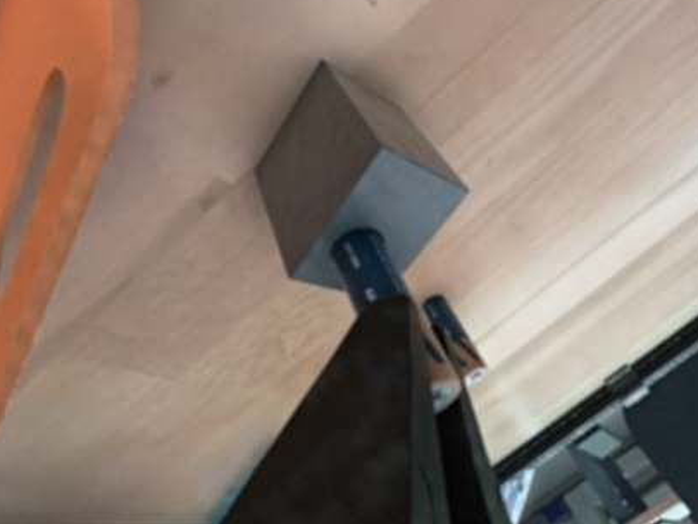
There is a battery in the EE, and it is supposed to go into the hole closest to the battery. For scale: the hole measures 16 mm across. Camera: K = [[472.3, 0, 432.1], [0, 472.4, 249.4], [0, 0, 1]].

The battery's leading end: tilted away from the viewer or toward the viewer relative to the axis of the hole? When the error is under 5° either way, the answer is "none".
none
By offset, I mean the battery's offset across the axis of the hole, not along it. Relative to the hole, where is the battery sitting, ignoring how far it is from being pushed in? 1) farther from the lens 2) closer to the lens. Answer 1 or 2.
2
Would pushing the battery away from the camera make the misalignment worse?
No
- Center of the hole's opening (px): (357, 250)
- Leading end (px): (356, 247)
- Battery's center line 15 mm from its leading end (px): (374, 285)
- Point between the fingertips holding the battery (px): (406, 318)
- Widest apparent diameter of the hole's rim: 59 px
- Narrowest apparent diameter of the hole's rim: 41 px
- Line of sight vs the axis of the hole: 45°
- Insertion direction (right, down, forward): [-0.42, -0.64, 0.65]
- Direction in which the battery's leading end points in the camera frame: [-0.41, -0.64, 0.64]
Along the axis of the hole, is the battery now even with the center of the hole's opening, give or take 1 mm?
Yes
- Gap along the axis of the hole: 0.6 mm
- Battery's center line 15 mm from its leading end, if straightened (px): (374, 285)
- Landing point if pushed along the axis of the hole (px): (355, 246)
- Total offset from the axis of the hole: 1.8 mm
